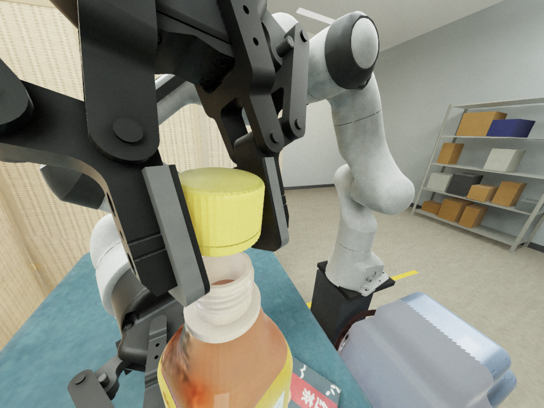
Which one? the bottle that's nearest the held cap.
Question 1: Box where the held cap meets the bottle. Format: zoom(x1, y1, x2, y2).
zoom(150, 130, 340, 320)
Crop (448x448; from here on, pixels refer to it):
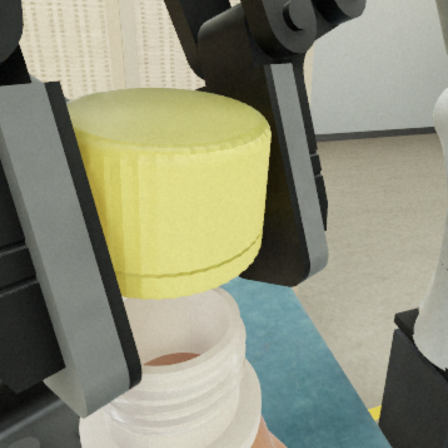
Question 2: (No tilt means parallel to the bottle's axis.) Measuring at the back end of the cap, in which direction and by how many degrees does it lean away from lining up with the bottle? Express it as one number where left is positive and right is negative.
-3°
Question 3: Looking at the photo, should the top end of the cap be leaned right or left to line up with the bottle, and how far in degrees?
Left, 3°
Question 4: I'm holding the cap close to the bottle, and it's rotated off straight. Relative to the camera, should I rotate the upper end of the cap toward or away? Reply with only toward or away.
away
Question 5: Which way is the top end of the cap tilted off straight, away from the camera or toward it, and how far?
Toward the camera, 5 degrees
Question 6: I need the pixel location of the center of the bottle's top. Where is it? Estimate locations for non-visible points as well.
x=170, y=318
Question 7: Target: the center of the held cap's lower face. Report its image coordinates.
x=166, y=237
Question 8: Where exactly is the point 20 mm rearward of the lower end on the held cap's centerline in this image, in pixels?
x=166, y=120
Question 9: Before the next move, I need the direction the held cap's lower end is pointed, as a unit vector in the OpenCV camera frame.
[-0.11, 0.90, 0.41]
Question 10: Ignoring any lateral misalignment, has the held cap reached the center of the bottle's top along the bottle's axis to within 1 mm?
No
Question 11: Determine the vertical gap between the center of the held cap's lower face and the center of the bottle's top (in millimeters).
16.4 mm
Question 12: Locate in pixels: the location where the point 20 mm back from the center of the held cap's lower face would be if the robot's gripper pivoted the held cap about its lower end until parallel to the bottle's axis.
x=159, y=117
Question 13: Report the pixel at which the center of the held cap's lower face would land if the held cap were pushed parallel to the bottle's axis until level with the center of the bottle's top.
x=171, y=319
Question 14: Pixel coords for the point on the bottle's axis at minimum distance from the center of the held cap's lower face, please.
x=164, y=237
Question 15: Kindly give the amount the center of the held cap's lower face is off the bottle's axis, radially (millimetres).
0.3 mm
